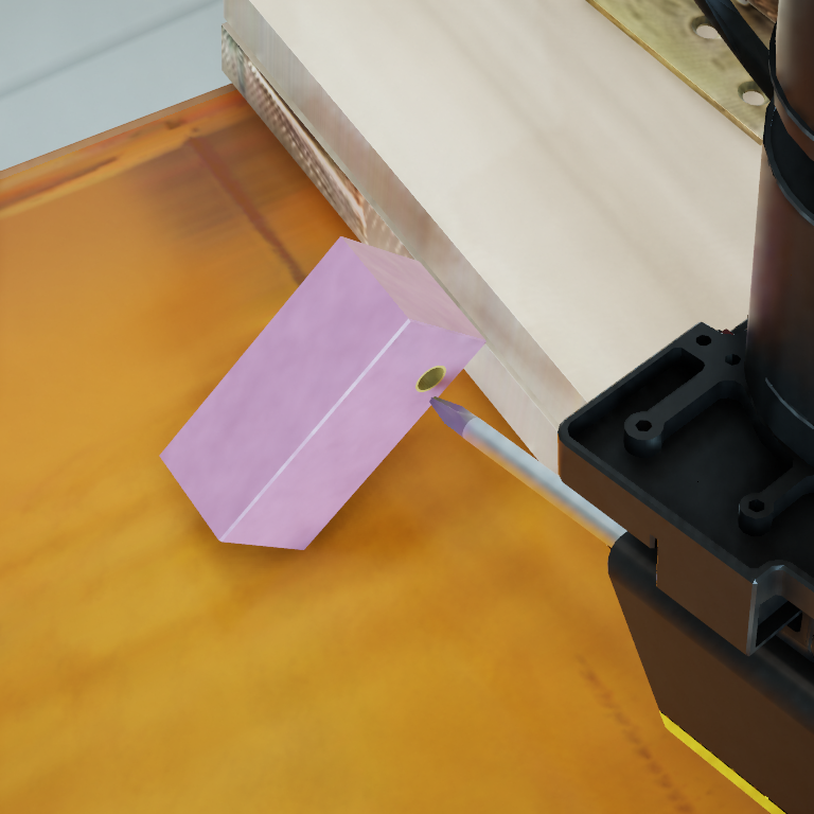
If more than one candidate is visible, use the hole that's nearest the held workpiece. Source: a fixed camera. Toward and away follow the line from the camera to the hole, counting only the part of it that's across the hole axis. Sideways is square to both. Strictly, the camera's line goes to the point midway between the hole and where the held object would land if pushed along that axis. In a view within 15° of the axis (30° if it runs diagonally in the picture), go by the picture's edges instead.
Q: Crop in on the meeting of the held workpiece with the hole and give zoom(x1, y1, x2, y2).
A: zoom(360, 310, 560, 510)
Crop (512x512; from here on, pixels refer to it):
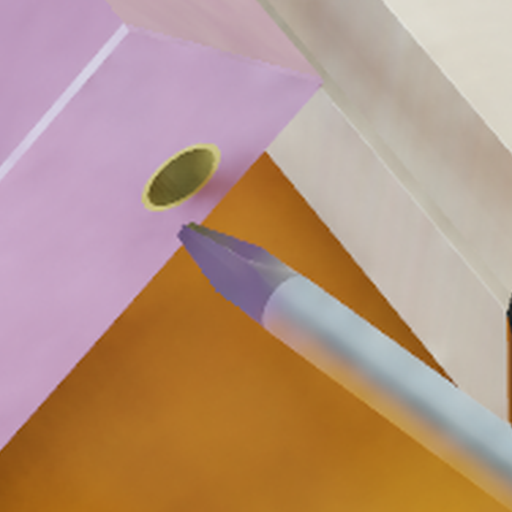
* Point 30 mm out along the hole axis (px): (380, 420)
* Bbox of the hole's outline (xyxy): [147, 148, 214, 206]
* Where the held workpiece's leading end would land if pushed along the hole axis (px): (160, 200)
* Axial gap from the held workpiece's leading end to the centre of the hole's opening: 3.6 mm
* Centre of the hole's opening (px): (181, 177)
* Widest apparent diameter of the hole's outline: 79 px
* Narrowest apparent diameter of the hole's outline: 37 px
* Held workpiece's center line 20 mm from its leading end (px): (343, 345)
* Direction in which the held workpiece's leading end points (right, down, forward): [-0.66, -0.50, 0.56]
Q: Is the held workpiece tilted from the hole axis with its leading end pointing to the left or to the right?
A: Left
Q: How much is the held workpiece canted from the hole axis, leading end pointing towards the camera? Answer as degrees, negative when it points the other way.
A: -7
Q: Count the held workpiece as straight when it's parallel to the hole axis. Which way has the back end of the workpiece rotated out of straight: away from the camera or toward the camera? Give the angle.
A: Toward the camera, 7°
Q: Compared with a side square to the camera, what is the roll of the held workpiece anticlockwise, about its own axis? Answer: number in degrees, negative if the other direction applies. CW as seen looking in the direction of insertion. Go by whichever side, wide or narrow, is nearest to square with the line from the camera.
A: +28
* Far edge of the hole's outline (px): (193, 191)
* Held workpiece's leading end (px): (183, 228)
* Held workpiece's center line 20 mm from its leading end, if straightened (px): (315, 390)
